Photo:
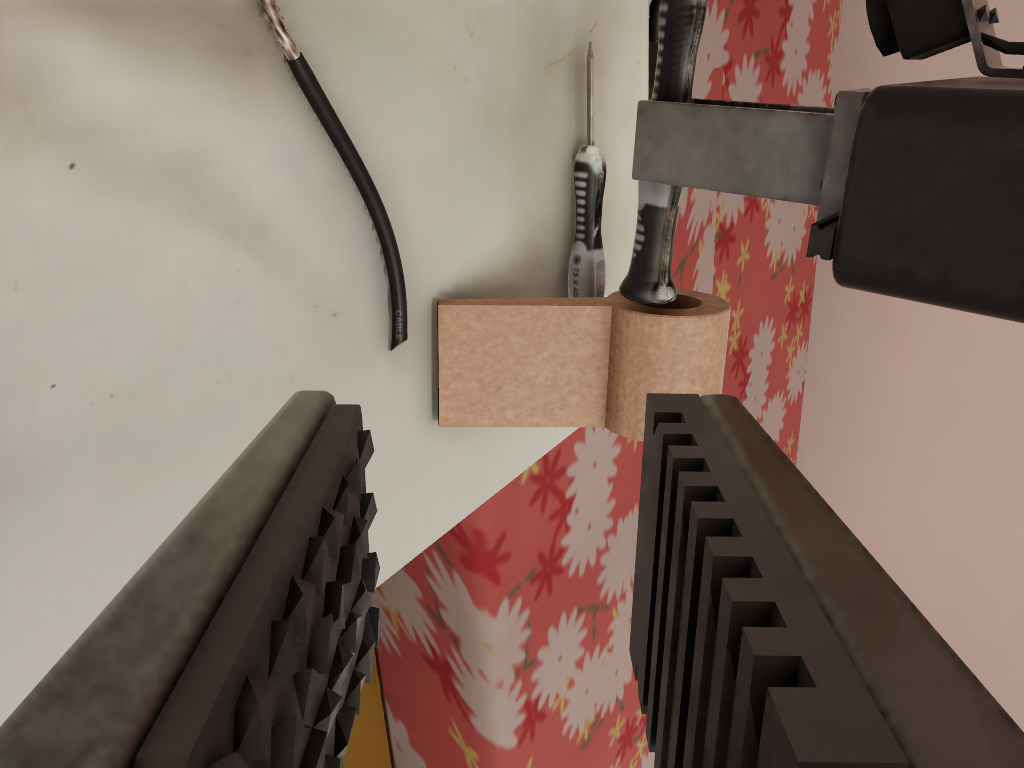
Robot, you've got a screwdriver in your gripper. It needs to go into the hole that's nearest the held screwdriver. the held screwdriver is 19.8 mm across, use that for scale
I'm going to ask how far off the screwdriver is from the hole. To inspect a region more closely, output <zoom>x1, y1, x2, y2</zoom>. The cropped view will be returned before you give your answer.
<zoom>540, 150, 760, 370</zoom>
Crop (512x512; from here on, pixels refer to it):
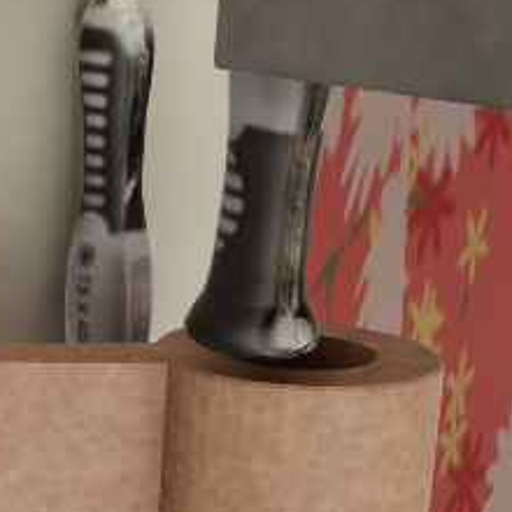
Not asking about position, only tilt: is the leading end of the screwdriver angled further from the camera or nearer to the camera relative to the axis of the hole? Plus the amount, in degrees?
Further, 3°
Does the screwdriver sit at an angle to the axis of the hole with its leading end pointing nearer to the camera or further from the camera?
Further
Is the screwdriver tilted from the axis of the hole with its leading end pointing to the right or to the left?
Left
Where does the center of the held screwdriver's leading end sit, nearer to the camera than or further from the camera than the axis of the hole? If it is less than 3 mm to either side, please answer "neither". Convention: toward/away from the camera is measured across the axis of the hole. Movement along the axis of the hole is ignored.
Nearer
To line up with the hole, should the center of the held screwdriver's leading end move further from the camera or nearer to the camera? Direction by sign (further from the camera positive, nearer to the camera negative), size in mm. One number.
13
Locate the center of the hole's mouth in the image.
x=297, y=351
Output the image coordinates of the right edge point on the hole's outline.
x=377, y=355
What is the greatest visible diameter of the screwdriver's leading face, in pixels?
132 px
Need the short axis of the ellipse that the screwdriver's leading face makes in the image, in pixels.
36 px
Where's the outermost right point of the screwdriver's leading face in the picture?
x=315, y=351
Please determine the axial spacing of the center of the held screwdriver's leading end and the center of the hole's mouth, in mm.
4 mm
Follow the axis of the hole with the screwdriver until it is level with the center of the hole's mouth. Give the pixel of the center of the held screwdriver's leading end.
x=247, y=368
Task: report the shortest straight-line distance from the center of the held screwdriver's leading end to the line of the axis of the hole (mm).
15 mm
